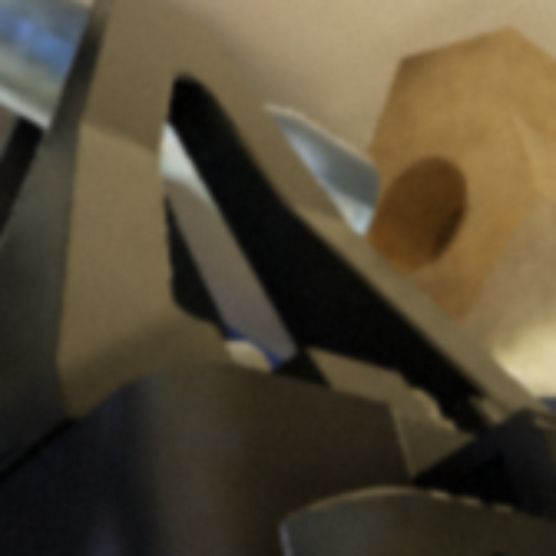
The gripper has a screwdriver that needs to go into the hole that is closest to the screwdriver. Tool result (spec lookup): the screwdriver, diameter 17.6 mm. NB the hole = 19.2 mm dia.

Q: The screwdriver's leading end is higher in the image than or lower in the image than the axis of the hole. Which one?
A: lower

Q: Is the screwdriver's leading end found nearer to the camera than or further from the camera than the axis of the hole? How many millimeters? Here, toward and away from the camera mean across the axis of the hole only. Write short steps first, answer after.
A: Leading end at (339, 212), hole at (418, 213)
Gap along the axis ≈ 19.6 mm
Pushed straight in, it lands at (433, 265)
Its miss has a component of 39.0 px nearer to the camera
Scale that way ≈ 4.42 px/mm
Offset = 39.0 / 4.42 = 8.8 mm
Answer: nearer, 8.8 mm

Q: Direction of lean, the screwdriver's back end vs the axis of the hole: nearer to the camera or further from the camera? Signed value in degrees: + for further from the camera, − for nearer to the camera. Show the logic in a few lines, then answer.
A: If it were straight, the screwdriver would be seen about 53° from end-on
It's seen about 60° from end-on
Its back end leans 60 - 53 = 7° further from the camera, so its leading end points nearer to the camera
Answer: 7
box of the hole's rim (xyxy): [372, 156, 466, 273]
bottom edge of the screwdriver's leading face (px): (309, 266)
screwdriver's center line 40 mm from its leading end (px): (95, 79)
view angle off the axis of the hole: 50 degrees
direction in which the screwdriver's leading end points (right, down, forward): [0.79, 0.46, 0.41]
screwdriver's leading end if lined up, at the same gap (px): (326, 160)
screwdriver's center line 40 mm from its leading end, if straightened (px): (108, 82)
